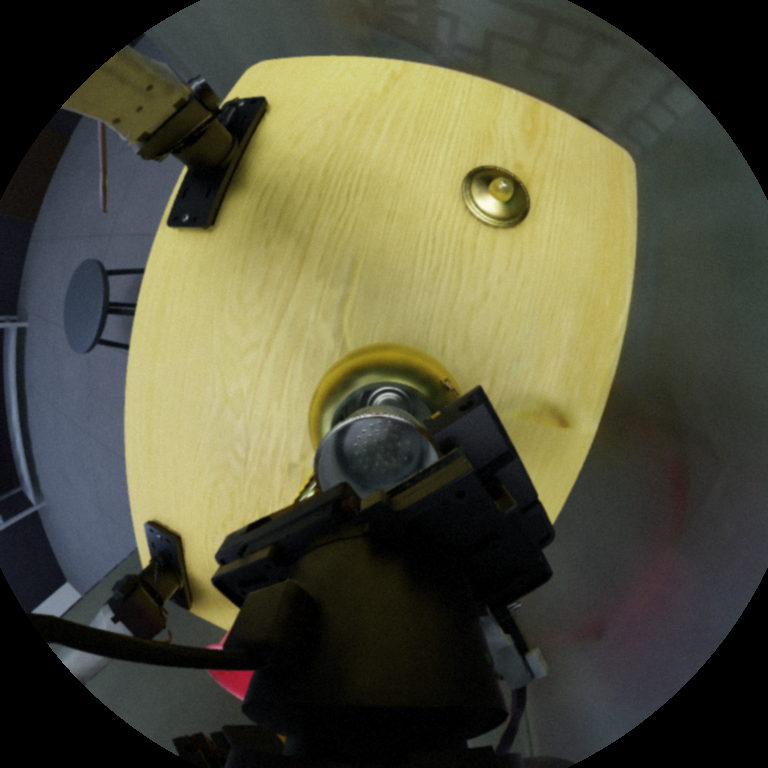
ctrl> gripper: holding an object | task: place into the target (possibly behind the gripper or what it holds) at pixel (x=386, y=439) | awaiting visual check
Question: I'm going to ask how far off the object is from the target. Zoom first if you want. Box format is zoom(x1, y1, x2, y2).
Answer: zoom(230, 320, 480, 570)
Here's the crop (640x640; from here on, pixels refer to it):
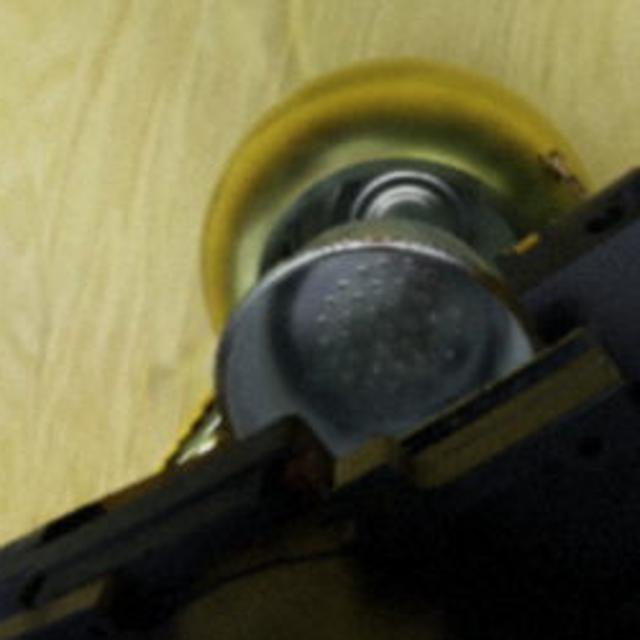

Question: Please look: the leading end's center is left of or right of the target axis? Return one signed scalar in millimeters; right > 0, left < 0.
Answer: -2.8

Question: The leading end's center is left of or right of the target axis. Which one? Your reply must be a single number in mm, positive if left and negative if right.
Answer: 2.8

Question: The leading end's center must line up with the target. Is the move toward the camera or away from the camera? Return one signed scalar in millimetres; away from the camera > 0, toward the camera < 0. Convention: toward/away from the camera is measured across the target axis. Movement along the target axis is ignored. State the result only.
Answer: -7.2
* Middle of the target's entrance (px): (400, 304)
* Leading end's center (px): (388, 330)
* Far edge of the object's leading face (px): (377, 427)
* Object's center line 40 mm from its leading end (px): (381, 394)
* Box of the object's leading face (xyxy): [277, 222, 498, 427]
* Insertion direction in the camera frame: [0.04, -0.14, 0.99]
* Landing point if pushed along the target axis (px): (388, 328)
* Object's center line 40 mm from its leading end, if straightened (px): (380, 394)
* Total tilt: 0°
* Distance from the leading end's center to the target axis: 7.7 mm
